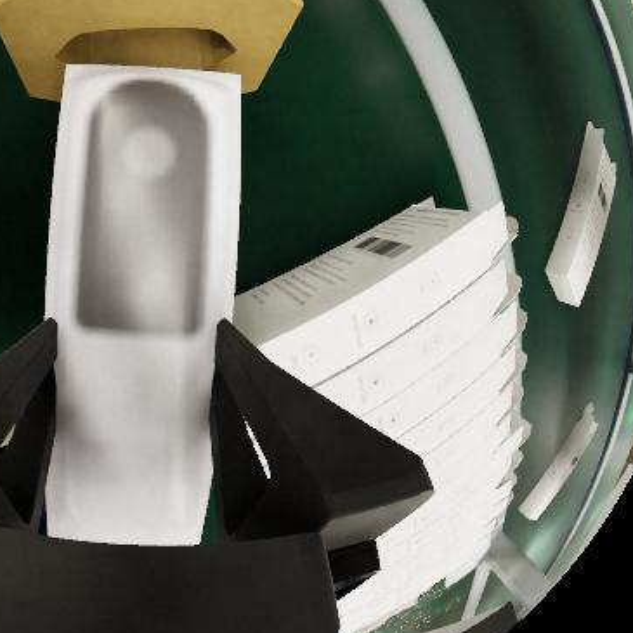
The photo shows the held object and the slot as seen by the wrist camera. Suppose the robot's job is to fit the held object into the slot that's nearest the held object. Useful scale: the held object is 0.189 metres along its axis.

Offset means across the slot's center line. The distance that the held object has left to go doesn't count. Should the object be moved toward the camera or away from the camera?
toward the camera
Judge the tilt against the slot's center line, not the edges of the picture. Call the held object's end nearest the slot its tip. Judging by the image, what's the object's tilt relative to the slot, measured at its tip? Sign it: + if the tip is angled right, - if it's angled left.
6°
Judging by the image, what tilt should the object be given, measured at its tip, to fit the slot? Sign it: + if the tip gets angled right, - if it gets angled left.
-6°
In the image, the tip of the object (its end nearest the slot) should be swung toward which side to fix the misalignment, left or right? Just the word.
left
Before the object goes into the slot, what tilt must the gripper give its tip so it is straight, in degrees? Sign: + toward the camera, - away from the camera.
-8°
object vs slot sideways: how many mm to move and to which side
1.8 mm, left
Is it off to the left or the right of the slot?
right
